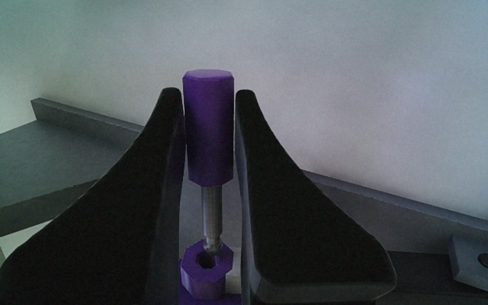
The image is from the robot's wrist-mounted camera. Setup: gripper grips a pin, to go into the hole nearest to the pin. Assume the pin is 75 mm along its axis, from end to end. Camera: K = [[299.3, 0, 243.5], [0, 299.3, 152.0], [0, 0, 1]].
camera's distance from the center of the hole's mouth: 13.8 cm
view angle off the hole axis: 40.8°

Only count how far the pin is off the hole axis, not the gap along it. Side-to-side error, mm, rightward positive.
2.2 mm

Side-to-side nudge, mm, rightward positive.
-2.2 mm

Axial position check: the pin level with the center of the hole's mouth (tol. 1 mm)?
no
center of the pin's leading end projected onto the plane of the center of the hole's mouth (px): (213, 258)
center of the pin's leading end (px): (213, 253)
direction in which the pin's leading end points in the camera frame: [-0.03, 0.90, 0.43]
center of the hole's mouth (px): (208, 259)

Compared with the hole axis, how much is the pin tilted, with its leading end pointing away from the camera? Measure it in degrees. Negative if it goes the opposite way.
-4.2

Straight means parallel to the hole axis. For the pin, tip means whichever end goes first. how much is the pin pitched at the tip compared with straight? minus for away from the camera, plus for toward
+4.2°
